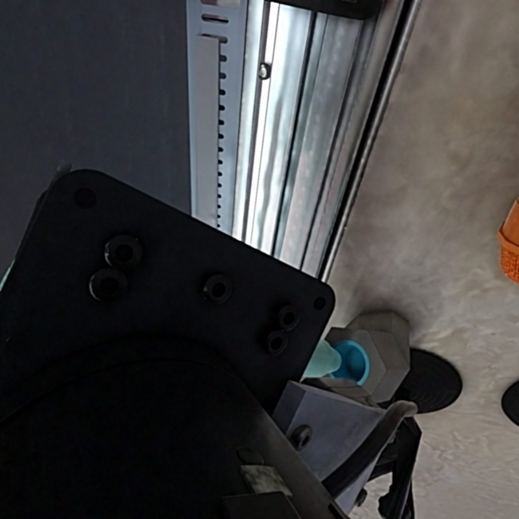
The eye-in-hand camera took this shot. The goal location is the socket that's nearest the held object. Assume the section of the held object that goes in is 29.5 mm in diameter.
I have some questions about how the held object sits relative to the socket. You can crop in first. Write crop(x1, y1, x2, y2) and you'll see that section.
crop(290, 330, 400, 440)
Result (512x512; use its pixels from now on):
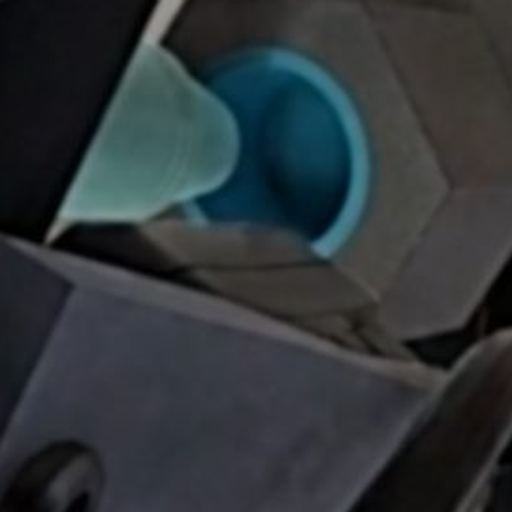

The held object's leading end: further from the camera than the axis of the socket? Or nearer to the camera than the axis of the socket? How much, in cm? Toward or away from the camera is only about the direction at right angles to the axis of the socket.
1.2 cm further

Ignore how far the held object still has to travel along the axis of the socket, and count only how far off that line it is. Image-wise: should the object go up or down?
Down

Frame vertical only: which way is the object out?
Toward the top

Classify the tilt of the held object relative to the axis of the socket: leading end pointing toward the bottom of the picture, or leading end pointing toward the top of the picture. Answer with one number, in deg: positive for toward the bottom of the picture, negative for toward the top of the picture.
5

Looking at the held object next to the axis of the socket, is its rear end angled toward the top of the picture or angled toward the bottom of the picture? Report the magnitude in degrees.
5° up

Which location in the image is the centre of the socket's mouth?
[264, 157]

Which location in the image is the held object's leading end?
[197, 142]

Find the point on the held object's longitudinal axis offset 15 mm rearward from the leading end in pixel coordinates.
[156, 134]

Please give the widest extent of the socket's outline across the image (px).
194

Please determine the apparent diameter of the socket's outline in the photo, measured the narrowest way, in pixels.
165

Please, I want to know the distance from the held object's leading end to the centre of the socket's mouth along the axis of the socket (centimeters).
0.1

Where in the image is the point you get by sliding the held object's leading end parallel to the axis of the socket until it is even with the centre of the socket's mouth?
[200, 142]

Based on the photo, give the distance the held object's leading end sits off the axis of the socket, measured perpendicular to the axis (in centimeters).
1.2
